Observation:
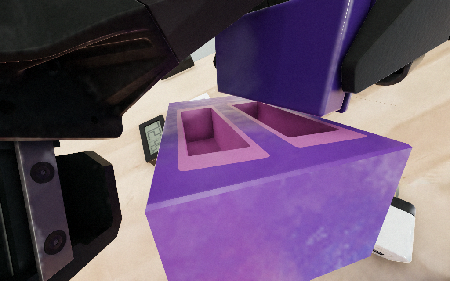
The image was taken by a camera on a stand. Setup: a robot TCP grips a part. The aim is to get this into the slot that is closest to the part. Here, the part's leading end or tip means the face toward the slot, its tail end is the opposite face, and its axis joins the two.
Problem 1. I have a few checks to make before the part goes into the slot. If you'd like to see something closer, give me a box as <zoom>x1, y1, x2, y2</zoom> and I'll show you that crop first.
<zoom>190, 0, 390, 200</zoom>
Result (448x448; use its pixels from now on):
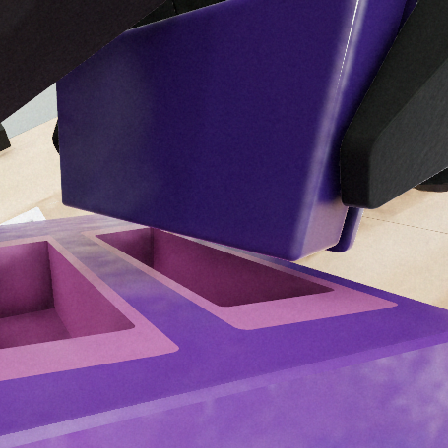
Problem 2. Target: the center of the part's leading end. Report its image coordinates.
(171, 225)
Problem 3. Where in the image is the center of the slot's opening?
(175, 253)
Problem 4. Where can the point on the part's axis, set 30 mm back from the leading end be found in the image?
(185, 37)
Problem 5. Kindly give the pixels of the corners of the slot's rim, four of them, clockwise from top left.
(92, 234), (152, 227), (337, 290), (226, 311)
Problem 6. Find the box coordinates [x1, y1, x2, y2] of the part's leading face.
[59, 201, 352, 274]
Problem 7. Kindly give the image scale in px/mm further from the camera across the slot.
1.2
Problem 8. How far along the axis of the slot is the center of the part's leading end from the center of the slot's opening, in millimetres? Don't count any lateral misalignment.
6 mm
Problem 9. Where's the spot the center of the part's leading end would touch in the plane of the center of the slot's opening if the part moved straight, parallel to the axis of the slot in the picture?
(170, 257)
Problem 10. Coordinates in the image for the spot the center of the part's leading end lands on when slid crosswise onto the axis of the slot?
(176, 222)
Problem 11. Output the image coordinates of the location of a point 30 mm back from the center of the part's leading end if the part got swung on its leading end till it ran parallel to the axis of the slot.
(174, 40)
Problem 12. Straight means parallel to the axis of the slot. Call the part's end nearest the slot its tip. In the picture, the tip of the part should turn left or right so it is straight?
right
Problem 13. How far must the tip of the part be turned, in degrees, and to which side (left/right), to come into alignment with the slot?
3 degrees, right
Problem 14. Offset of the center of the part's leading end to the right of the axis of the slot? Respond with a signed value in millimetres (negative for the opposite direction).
-1
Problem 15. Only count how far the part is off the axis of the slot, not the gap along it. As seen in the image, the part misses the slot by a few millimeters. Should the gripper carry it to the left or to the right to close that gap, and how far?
To the right, 1 mm
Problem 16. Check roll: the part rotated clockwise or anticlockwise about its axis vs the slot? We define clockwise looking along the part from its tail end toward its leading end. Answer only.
anticlockwise
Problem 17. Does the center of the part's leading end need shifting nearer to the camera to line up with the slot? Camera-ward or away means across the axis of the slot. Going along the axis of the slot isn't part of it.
no
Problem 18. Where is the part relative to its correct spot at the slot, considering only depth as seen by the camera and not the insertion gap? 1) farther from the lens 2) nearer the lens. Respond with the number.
2
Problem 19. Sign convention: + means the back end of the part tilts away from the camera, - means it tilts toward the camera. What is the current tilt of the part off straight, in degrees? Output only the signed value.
-3
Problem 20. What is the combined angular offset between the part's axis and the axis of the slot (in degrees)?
5 degrees
